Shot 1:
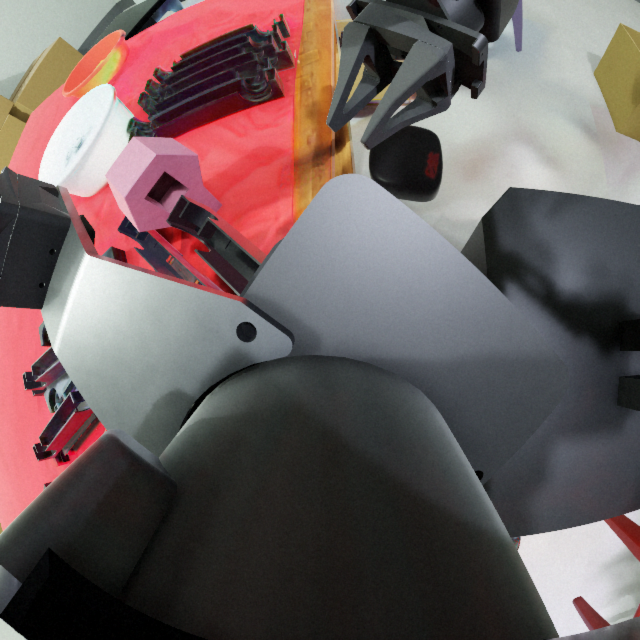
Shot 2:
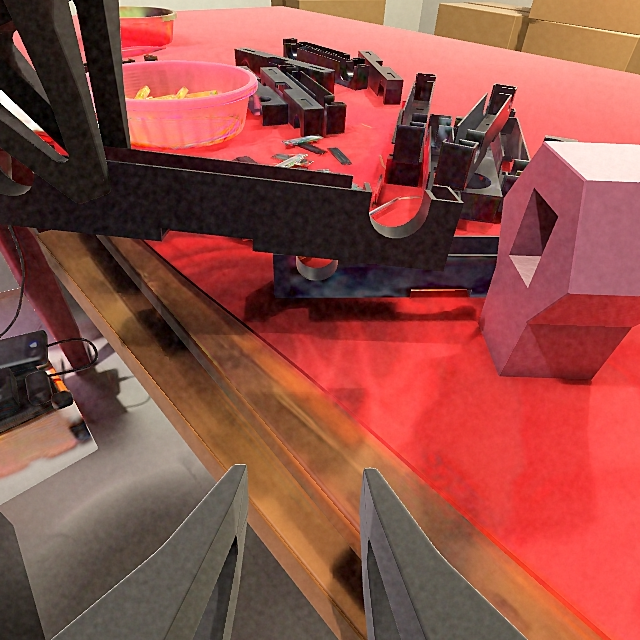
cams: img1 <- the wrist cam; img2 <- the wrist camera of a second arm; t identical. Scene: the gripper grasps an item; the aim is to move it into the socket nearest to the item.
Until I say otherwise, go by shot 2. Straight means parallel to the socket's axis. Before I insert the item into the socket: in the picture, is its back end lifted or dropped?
Lifted
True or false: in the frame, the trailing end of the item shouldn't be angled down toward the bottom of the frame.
False
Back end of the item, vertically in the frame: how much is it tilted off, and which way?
4°, up
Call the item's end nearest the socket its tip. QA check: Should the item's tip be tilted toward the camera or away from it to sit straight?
The tip should be tilted 3° toward the camera.
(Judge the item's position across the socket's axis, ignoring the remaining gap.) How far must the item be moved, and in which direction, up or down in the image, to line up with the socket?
2.4 mm down
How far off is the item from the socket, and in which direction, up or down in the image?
2.4 mm up
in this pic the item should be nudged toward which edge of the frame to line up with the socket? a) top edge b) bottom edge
b
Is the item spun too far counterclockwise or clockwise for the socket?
Counterclockwise
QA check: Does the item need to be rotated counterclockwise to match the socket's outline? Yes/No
No
